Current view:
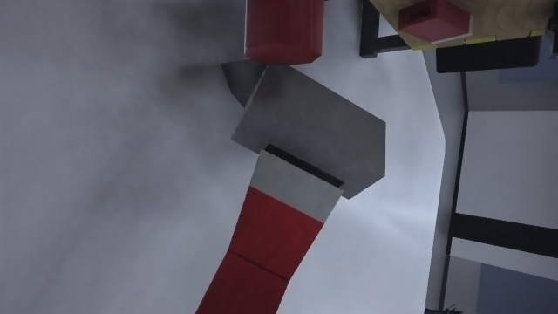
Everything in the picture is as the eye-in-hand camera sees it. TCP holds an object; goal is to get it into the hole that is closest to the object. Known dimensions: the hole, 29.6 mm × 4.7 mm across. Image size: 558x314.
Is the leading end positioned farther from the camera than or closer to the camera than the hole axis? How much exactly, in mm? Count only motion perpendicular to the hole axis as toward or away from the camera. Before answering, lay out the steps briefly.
Leading end at (301, 171), hole at (304, 166)
Gap along the axis ≈ 7.4 mm
Pushed straight in, it lands at (306, 153)
Its miss has a component of 13.6 px closer to the camera
Scale that way ≈ 1.94 px/mm
Offset = 13.6 / 1.94 = 7.0 mm
Answer: 7.0 mm closer

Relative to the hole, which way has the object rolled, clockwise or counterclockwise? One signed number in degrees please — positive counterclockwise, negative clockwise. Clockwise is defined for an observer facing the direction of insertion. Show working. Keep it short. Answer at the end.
Across its leading end, its midline runs from (261, 150) to (342, 191)
Matched to the hole, that would run from (262, 147) to (339, 193)
So it's rolled about 10° counterclockwise
Answer: 10

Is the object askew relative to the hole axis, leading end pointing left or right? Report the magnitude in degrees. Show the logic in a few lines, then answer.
Leading end at (301, 171)
30 mm back along its center line: (258, 265)
If it were straight, that would be at (279, 266)
The difference has a component of 21.8 px left
At about 3.95 px/mm, that's 21.8 / 3.95 = 5.5 mm
Its tail end leans asin(5.5 / 30) = 11° that way, so its leading end points right
Answer: 11 degrees right

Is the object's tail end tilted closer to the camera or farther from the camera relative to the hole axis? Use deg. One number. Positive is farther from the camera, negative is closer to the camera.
14
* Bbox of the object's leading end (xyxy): [260, 148, 344, 193]
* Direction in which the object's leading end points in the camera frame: [0.42, -0.81, 0.41]
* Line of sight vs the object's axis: 67 degrees
